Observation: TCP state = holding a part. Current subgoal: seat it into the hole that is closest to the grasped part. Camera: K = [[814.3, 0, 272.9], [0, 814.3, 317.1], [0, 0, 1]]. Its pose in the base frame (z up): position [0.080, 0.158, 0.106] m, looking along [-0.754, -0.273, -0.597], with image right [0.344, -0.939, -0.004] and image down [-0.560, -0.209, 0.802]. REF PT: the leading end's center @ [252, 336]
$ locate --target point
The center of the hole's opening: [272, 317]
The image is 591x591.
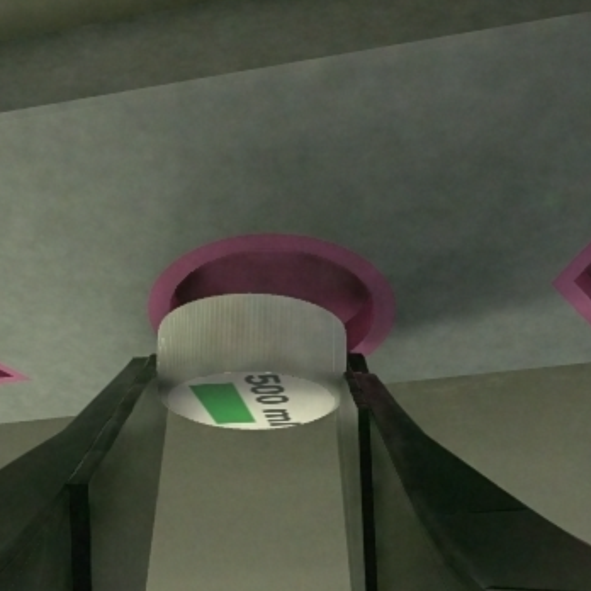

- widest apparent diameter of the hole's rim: 205 px
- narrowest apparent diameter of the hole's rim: 123 px
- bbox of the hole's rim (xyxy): [169, 249, 374, 372]
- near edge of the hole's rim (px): [274, 249]
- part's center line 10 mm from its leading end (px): [251, 390]
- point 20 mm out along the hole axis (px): [271, 412]
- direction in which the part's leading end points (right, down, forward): [0.00, -0.90, 0.43]
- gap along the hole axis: 6 mm
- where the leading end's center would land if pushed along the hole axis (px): [253, 308]
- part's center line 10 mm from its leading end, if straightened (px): [251, 384]

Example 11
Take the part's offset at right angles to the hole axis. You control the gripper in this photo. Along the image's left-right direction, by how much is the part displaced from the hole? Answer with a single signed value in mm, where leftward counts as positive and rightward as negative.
+3 mm

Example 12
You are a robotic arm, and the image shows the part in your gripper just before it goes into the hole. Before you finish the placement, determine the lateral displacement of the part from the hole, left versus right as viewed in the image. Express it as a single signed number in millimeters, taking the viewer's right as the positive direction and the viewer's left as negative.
-3 mm

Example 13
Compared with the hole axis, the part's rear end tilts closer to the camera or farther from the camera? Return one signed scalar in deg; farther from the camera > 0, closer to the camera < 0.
11

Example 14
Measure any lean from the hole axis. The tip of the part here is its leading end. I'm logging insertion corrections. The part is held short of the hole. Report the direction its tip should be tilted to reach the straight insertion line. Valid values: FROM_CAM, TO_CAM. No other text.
FROM_CAM

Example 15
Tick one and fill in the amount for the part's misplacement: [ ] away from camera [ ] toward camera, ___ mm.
Toward camera, 2 mm

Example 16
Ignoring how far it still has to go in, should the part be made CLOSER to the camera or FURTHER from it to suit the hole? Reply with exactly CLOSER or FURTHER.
FURTHER

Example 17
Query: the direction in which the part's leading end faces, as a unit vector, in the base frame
[0.18, 0.07, -0.98]

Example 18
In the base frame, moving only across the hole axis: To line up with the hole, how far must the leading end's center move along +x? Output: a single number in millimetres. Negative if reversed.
-1

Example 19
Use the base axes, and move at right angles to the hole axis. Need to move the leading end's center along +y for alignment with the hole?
no

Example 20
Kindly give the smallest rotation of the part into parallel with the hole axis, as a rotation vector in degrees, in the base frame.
[-4, 10, 0]

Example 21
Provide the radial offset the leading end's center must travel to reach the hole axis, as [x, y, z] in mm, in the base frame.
[-1.2, -4.1, 0.0]
